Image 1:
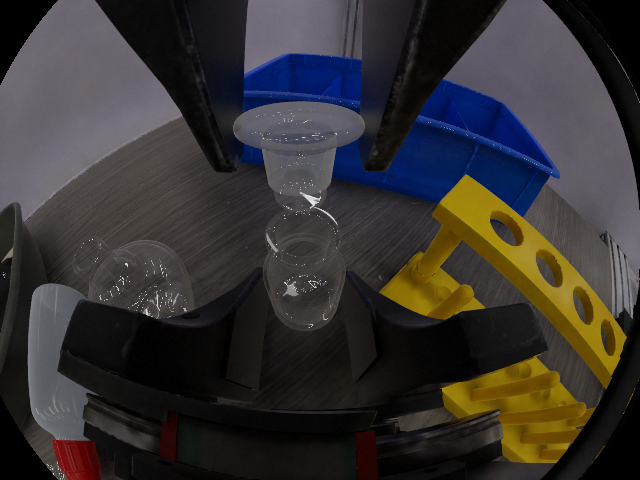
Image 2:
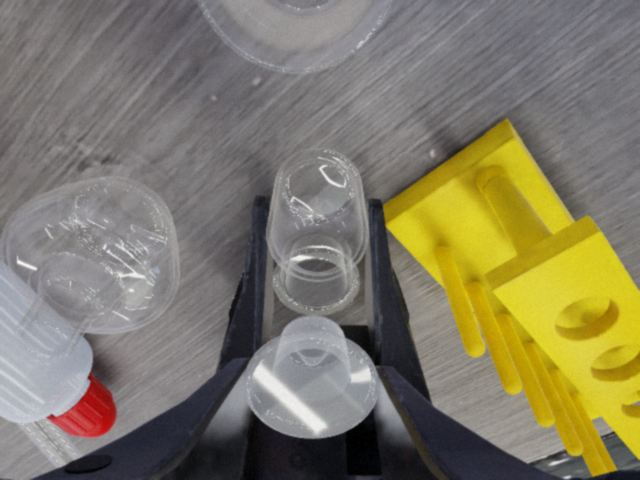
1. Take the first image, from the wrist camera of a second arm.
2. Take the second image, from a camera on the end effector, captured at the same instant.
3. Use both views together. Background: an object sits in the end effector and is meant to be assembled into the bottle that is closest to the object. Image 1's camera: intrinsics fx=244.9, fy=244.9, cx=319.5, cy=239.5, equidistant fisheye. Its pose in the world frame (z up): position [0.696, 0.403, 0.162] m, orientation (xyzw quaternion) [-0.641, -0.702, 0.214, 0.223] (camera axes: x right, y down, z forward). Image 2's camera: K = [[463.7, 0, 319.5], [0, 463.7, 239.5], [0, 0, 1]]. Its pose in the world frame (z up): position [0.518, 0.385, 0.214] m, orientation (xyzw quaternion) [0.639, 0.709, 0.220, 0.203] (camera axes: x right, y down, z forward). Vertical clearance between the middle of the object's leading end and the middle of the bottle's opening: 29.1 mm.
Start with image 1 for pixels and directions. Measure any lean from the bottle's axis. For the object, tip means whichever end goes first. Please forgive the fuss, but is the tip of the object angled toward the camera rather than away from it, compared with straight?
Yes

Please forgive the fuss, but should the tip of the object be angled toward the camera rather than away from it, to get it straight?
No

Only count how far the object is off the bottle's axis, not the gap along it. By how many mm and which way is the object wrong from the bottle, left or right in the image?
0.7 mm left

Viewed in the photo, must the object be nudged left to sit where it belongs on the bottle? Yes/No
No
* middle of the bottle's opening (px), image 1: (302, 232)
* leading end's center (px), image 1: (299, 178)
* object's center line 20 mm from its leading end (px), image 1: (298, 122)
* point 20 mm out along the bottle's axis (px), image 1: (301, 198)
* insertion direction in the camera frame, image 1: [-0.04, 0.59, 0.81]
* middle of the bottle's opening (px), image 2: (316, 285)
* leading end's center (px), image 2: (312, 342)
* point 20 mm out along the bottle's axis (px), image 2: (315, 323)
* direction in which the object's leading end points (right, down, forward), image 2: [0.01, -0.43, 0.90]
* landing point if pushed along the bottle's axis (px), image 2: (314, 284)
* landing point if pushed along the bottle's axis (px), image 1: (301, 231)
